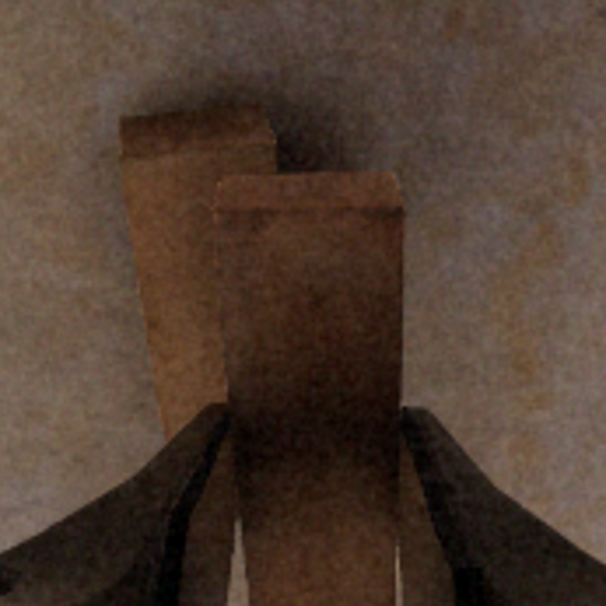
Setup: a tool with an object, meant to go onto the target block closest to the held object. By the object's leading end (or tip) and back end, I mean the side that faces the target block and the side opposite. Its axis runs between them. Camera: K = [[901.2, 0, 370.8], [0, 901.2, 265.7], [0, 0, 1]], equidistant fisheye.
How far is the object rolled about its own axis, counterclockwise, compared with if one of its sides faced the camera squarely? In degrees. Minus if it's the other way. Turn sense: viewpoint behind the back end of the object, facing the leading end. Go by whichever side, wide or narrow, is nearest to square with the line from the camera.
-1
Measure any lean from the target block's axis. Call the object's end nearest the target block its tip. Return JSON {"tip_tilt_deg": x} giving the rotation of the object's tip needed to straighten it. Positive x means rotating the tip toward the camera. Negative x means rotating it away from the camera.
{"tip_tilt_deg": 13}
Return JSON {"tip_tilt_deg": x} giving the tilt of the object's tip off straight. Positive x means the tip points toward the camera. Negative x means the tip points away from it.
{"tip_tilt_deg": -13}
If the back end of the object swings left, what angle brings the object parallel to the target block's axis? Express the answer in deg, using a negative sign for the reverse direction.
-8
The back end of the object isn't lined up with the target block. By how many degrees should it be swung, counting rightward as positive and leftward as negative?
+8°
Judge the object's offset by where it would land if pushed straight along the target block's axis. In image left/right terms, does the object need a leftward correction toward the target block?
Yes
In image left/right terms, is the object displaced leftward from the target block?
No
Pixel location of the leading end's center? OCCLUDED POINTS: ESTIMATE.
(313, 393)
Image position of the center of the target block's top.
(215, 333)
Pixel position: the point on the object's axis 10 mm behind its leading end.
(315, 428)
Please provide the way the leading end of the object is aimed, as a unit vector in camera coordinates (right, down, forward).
[-0.08, -0.42, 0.90]
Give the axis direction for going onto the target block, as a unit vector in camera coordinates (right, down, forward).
[-0.25, -0.58, 0.78]
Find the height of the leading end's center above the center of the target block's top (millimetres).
22.4 mm
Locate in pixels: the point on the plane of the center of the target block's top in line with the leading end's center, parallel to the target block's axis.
(288, 308)
